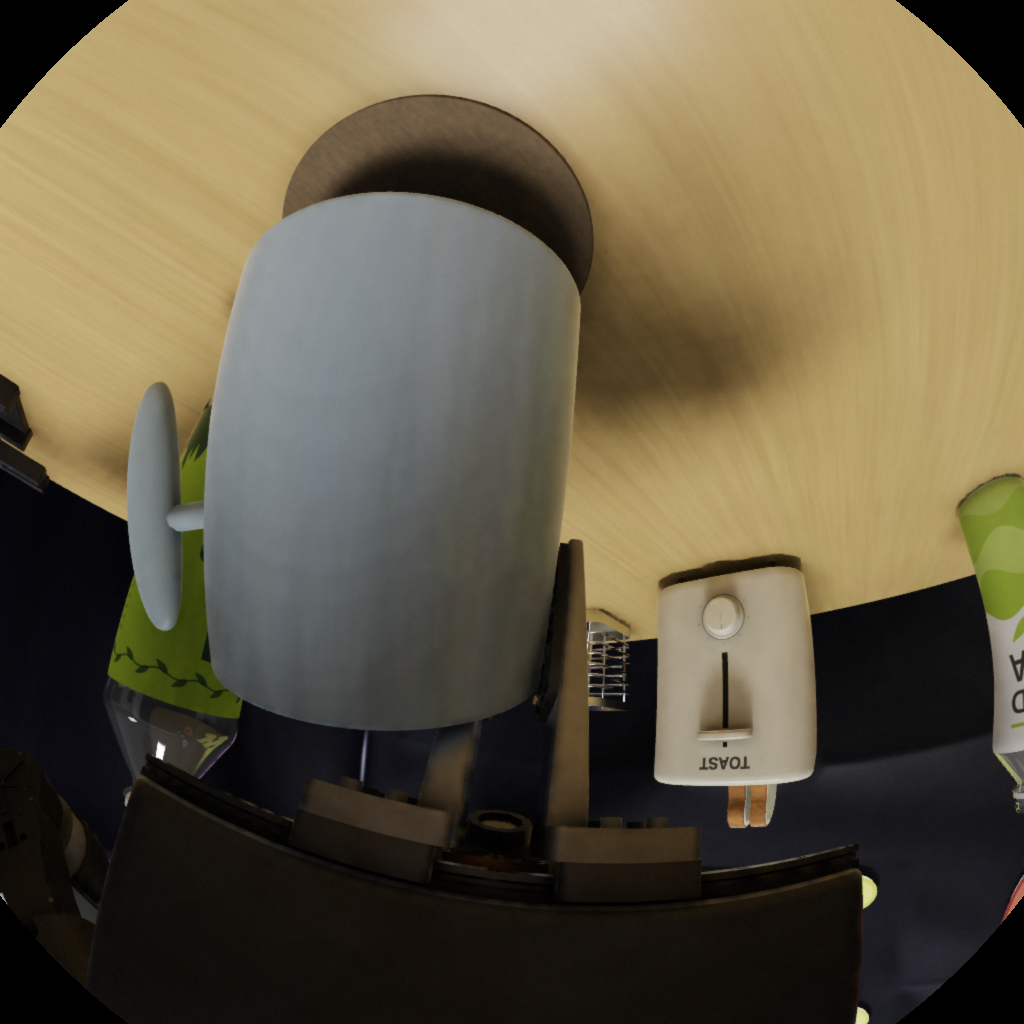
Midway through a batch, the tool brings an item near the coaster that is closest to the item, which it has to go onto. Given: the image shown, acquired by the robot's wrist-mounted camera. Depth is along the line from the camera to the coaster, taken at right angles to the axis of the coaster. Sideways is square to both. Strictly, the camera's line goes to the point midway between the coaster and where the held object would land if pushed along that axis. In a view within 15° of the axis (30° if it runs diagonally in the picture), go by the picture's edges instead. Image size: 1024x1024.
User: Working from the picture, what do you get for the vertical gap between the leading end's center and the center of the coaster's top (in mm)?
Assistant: 29

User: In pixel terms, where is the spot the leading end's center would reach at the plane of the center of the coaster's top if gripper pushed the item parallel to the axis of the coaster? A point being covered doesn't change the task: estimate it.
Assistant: x=433, y=254

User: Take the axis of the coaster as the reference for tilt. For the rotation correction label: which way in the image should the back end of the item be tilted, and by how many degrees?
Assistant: Left, 13°

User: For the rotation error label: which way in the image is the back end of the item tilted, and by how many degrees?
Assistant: Right, 13°

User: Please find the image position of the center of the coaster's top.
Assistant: x=427, y=251

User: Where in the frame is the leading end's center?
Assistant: x=409, y=305

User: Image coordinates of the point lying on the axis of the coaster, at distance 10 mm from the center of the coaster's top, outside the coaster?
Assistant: x=419, y=266

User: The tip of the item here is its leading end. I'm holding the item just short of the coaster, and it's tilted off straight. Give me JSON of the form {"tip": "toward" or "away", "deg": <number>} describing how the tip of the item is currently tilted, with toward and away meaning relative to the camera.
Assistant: {"tip": "toward", "deg": 19}

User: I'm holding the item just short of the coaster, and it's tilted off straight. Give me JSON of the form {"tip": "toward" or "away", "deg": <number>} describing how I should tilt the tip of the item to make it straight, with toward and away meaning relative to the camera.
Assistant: {"tip": "away", "deg": 19}

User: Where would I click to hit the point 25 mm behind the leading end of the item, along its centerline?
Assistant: x=396, y=390
